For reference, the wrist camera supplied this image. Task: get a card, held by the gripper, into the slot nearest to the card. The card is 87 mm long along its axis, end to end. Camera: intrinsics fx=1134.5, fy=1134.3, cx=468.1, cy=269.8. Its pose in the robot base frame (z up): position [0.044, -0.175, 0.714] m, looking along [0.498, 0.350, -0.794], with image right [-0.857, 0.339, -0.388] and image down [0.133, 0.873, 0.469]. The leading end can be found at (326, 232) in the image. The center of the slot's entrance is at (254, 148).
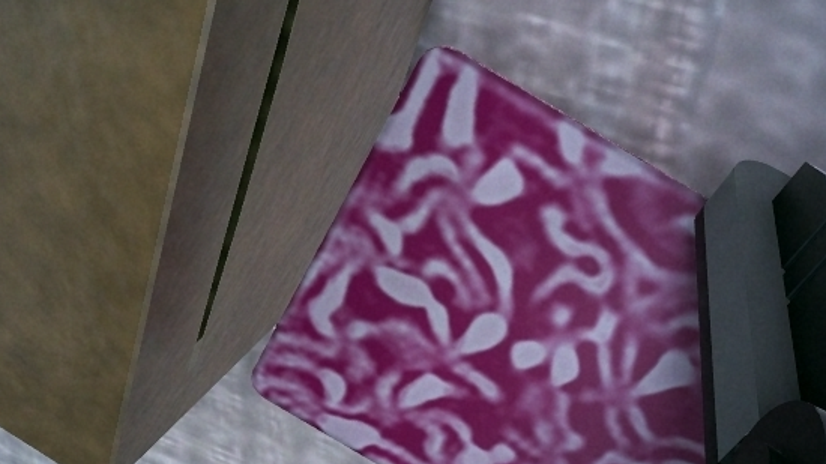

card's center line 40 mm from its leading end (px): (629, 409)
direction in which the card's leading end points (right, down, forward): [-0.86, -0.51, -0.07]
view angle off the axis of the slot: 70°
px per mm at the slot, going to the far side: 3.2
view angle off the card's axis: 87°
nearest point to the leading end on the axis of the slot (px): (331, 192)
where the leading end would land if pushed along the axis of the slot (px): (253, 189)

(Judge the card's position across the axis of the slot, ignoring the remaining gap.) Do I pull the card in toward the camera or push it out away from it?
Pull it in toward the camera, 6.6 mm.

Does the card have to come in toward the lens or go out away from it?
in

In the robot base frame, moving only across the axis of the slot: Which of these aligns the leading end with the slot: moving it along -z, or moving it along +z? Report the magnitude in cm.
+z, 0.28 cm

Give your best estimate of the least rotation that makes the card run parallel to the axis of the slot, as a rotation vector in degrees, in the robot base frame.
[6, 7, 8]

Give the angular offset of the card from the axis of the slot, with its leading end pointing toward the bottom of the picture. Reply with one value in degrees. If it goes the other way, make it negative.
-1

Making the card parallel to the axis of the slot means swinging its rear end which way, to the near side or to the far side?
near side

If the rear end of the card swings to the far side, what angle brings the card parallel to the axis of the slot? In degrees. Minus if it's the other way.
-12

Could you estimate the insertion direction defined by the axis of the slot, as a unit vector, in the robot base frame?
[0.74, -0.68, 0.00]
